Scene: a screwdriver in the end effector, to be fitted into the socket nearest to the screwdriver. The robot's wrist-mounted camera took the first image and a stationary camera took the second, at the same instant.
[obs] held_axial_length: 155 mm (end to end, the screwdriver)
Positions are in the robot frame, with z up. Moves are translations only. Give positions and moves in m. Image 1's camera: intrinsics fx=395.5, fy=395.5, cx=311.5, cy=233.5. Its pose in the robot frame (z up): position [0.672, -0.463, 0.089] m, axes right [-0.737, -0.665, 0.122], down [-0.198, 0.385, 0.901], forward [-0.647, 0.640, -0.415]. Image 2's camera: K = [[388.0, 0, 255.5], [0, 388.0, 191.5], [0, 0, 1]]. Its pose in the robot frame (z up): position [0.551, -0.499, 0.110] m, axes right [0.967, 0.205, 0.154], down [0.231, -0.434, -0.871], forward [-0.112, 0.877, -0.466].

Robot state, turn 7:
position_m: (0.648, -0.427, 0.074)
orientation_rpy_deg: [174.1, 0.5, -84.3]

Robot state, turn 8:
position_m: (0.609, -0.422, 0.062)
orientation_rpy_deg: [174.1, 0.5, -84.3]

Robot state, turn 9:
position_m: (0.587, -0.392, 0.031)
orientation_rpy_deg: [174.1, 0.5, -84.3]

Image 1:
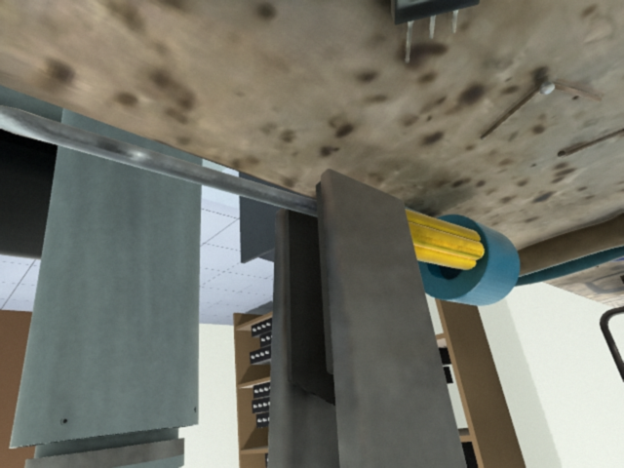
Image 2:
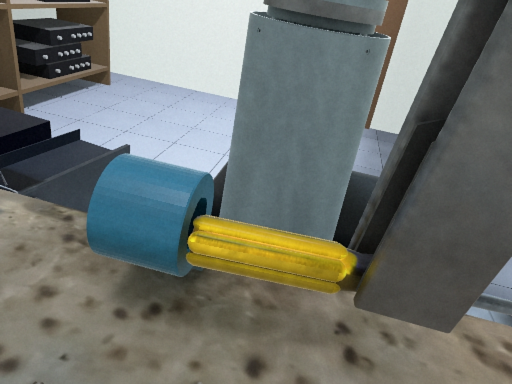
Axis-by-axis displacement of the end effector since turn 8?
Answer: (-0.022, 0.030, -0.031)
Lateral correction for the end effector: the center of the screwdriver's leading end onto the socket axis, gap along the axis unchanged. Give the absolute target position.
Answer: (0.587, -0.382, 0.029)
